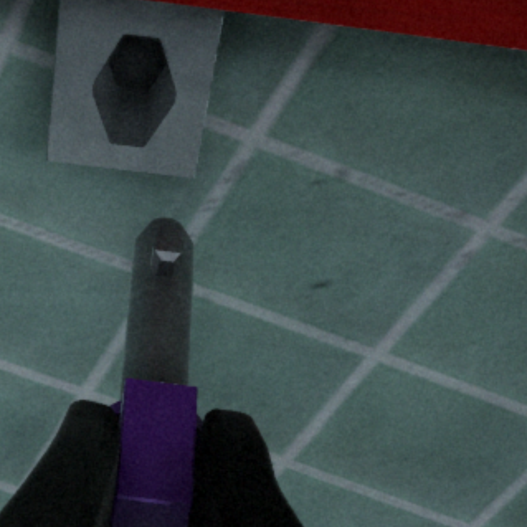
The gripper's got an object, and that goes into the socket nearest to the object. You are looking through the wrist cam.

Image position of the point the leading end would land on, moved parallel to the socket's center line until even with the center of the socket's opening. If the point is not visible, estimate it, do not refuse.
(169, 173)
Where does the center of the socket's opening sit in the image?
(134, 92)
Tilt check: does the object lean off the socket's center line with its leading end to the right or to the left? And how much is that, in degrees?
0°
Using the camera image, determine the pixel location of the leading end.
(165, 224)
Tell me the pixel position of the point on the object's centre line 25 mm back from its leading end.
(156, 353)
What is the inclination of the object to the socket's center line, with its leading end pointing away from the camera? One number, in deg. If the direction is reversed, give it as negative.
-3
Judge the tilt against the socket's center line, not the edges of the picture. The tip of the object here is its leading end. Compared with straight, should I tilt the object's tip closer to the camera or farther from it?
Farther from the camera.
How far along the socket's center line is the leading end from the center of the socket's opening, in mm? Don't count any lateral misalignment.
12.0 mm
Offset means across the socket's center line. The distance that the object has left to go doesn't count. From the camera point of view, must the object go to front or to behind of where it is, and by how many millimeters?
To front, 15.1 mm
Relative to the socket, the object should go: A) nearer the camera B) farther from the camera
A
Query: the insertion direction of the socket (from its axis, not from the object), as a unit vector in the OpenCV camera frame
[0.12, -0.66, 0.75]
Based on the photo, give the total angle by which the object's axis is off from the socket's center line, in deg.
3
